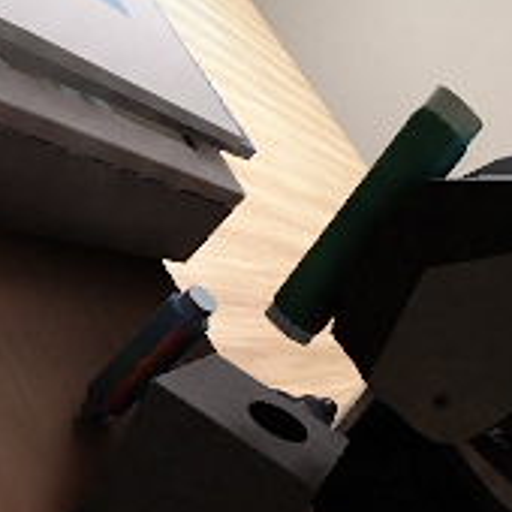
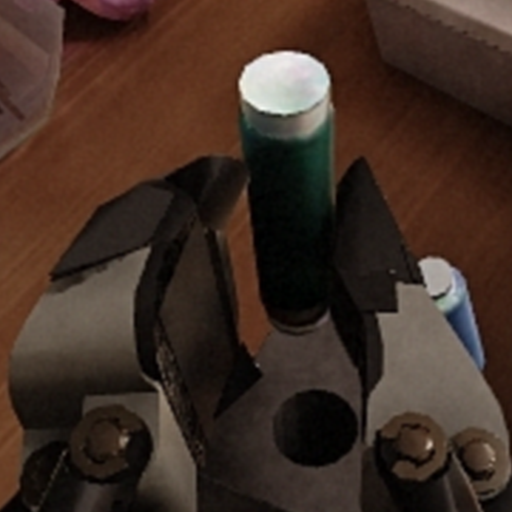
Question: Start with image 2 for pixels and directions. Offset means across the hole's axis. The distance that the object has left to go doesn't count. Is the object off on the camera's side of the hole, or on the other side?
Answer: the other side
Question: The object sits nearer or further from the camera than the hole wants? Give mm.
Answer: Further, 12 mm.
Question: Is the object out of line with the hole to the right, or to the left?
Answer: left
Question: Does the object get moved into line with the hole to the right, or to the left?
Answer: right
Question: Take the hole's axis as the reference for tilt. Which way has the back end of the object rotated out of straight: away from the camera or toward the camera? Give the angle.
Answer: Toward the camera, 8°
